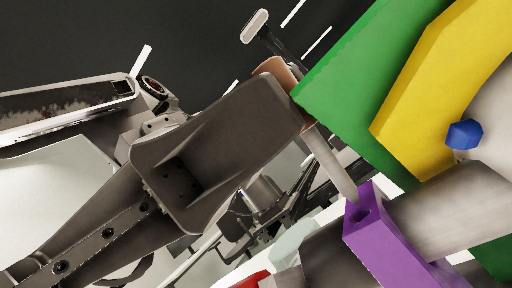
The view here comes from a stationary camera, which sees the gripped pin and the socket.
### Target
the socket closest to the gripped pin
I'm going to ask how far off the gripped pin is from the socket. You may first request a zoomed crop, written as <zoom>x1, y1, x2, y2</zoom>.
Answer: <zoom>280, 140, 380, 240</zoom>
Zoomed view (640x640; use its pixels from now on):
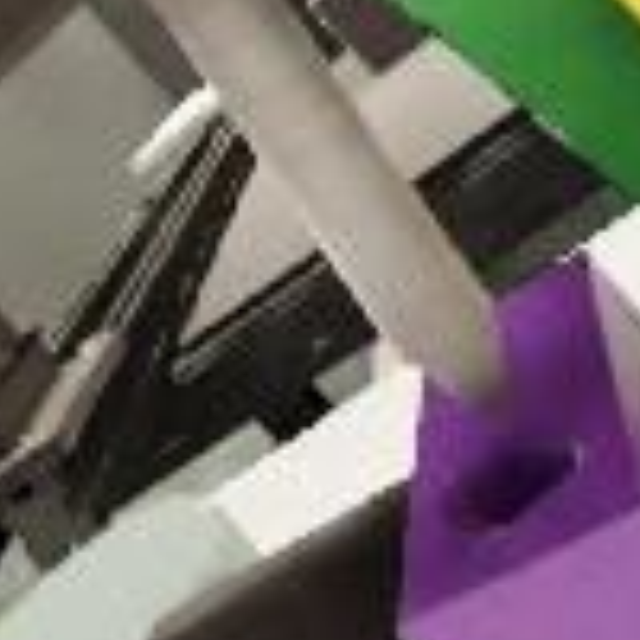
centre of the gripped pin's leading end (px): (495, 405)
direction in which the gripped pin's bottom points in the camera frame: [0.58, 0.81, 0.08]
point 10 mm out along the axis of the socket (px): (380, 332)

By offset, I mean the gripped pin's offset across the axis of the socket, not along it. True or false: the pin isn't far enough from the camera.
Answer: False

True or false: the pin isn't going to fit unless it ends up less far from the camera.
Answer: True
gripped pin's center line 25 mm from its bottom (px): (254, 54)
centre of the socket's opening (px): (507, 476)
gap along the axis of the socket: 2.4 mm
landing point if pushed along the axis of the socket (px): (525, 439)

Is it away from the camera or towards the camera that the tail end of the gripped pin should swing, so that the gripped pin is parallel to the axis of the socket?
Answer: away

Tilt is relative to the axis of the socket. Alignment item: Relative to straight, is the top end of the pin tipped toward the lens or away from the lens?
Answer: The top end is tipped 14° toward the lens.

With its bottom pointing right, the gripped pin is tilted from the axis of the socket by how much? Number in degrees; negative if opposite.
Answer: -7

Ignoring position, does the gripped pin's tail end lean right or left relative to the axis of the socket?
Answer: right
